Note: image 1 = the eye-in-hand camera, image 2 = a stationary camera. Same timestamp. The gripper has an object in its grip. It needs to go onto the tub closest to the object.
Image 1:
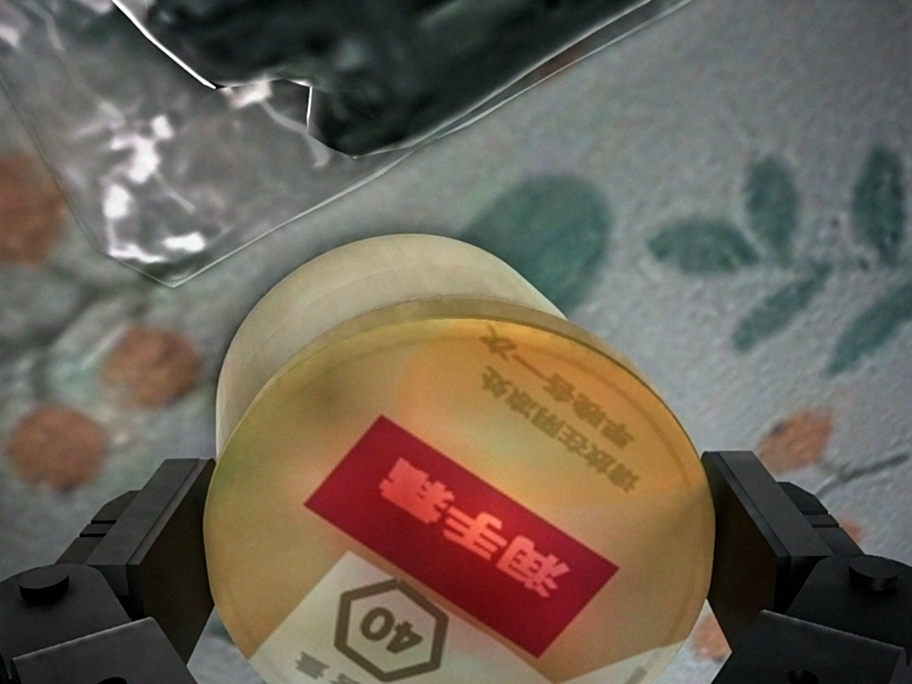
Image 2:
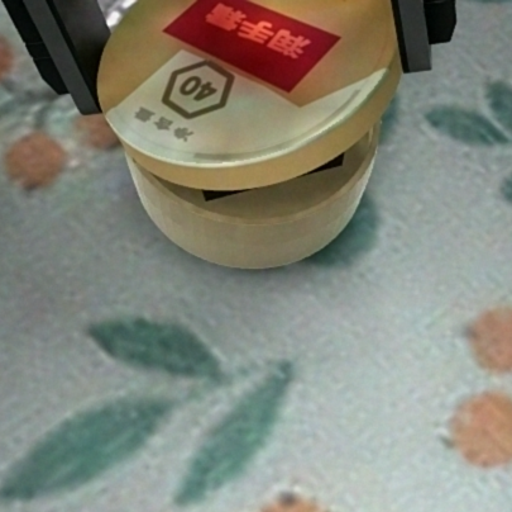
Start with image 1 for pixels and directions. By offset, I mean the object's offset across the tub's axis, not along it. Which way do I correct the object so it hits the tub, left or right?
left
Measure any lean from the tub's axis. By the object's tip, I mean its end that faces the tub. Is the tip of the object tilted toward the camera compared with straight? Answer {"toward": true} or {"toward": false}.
{"toward": false}
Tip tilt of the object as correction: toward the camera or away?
As correction, the tip should be tilted 15° toward the camera.
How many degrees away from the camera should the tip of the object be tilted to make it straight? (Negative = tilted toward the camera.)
-15°
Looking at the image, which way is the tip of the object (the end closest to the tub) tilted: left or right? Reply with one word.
right
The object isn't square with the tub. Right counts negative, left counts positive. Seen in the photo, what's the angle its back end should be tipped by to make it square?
-13°
